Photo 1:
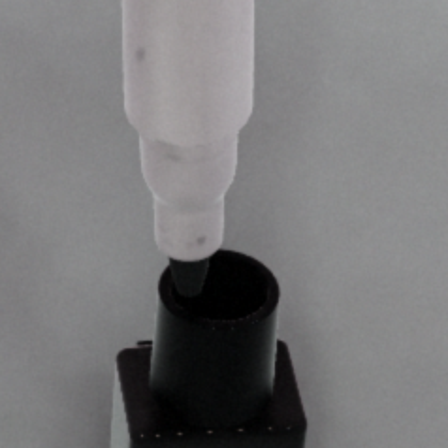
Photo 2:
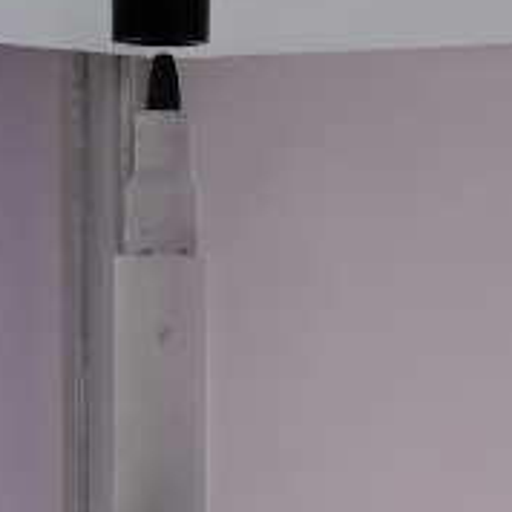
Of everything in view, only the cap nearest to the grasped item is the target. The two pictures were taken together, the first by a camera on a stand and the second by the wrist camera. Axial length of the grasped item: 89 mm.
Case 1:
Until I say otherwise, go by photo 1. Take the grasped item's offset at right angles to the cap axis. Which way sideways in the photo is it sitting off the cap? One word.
left
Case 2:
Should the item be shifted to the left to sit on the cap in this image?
No
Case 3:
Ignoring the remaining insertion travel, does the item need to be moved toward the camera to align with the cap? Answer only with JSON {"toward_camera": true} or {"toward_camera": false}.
{"toward_camera": false}
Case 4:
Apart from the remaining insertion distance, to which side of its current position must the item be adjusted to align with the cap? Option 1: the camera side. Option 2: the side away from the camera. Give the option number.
2
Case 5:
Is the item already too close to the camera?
Yes
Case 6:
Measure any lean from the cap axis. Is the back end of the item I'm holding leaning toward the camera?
Yes.
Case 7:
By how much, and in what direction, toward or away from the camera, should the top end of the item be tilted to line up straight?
4° away from the camera
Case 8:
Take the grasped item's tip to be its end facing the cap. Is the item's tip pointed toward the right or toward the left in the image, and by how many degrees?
Toward the right, 3°
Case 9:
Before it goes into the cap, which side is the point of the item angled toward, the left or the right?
It's angled toward the right.
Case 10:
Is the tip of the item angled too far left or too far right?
Too far right
